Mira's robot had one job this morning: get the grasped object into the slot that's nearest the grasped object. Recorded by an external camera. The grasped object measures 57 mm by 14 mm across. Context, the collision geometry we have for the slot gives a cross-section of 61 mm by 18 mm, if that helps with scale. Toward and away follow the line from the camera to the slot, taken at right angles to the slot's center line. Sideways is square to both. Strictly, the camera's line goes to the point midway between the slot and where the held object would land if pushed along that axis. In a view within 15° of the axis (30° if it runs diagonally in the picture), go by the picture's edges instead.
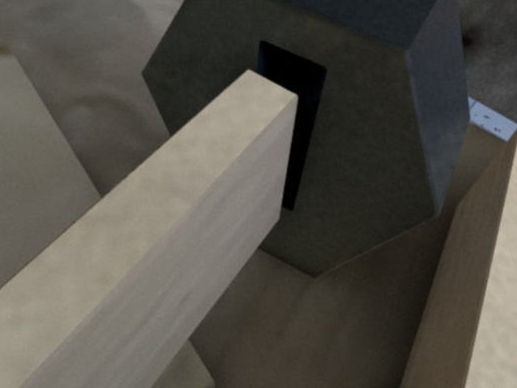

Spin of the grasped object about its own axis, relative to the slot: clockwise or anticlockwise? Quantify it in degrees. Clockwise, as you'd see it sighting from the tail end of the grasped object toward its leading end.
0°
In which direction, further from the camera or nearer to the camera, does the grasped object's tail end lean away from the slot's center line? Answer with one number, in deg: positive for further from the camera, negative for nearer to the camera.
5
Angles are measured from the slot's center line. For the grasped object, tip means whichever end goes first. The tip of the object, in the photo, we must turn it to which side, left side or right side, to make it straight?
left
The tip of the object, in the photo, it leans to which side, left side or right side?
right
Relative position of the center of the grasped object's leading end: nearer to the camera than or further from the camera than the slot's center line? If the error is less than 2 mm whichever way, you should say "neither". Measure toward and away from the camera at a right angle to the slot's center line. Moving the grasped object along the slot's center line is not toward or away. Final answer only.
neither
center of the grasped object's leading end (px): (266, 156)
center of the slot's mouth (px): (279, 140)
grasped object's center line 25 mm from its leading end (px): (208, 222)
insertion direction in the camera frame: [0.43, -0.64, 0.64]
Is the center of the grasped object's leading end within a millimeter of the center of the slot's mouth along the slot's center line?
no
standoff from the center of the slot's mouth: 7 mm
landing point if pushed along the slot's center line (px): (279, 140)
